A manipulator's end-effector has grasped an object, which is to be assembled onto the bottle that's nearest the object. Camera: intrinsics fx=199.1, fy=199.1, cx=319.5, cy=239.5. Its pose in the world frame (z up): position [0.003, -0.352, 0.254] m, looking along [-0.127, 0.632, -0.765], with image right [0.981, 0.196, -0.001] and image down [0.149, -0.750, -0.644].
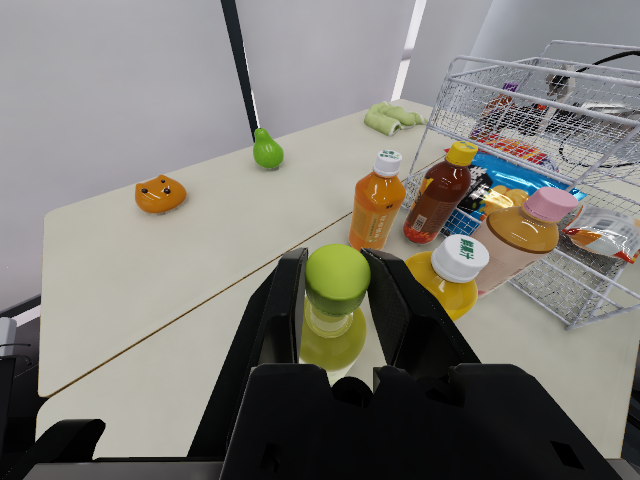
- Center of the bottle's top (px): [330, 301]
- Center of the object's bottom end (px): [334, 287]
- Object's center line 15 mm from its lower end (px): [337, 272]
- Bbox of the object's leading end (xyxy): [305, 263, 364, 317]
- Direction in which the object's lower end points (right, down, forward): [-0.01, 0.64, 0.77]
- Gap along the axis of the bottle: 22 mm
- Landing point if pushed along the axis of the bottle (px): [332, 305]
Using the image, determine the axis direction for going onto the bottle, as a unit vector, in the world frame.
[0.00, 0.00, -1.00]
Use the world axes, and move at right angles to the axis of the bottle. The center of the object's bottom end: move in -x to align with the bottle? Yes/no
Yes
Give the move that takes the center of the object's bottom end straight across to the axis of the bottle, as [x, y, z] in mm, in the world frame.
[-1.7, 1.7, 0.0]
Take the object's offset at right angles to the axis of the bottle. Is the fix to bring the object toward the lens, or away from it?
Away from the lens, 2 mm.
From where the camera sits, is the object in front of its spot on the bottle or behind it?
in front
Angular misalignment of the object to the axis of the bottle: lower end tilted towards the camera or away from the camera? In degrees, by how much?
0°
